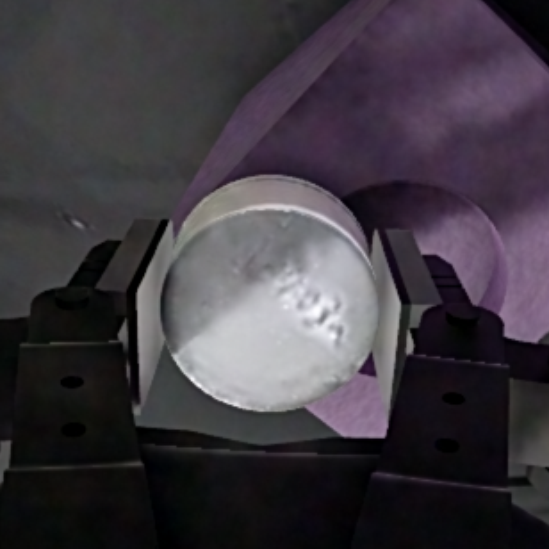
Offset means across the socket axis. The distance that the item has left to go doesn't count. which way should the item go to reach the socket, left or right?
right

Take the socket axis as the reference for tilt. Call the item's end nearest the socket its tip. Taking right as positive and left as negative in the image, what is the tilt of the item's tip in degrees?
-4°

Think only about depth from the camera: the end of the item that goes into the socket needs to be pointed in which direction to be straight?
Toward the camera

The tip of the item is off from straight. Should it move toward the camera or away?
toward

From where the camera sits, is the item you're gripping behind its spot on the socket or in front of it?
In front
